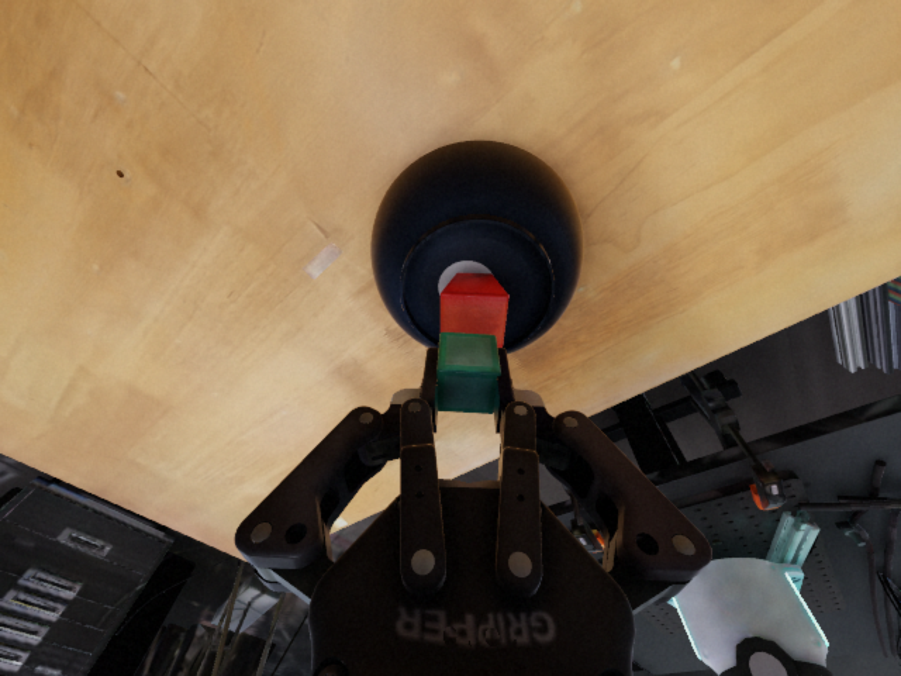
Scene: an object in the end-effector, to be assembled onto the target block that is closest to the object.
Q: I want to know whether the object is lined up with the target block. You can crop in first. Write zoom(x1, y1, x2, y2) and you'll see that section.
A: zoom(400, 250, 560, 410)
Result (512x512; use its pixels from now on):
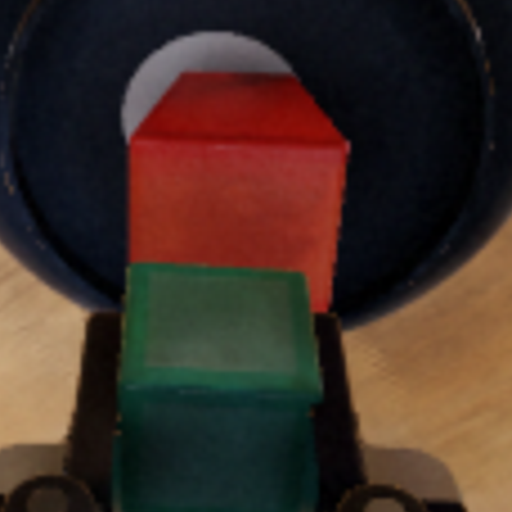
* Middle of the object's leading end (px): (211, 330)
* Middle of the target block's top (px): (233, 231)
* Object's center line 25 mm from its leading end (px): (213, 438)
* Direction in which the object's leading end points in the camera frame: [0.02, -0.59, 0.81]
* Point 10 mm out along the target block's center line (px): (233, 261)
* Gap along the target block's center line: 34.1 mm
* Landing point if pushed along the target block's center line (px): (213, 219)
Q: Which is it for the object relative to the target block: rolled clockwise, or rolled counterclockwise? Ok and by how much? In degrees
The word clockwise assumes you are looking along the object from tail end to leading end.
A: Clockwise, 2°
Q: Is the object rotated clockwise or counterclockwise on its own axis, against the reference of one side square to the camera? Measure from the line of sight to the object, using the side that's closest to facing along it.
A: Clockwise
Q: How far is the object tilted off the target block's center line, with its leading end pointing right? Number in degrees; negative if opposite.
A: -1
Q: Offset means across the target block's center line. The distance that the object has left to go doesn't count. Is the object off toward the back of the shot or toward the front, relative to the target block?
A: Toward the front
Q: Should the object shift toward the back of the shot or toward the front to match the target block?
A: Toward the back
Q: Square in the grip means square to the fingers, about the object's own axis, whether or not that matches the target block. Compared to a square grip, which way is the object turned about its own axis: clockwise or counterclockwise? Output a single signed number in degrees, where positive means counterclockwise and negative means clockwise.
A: -3
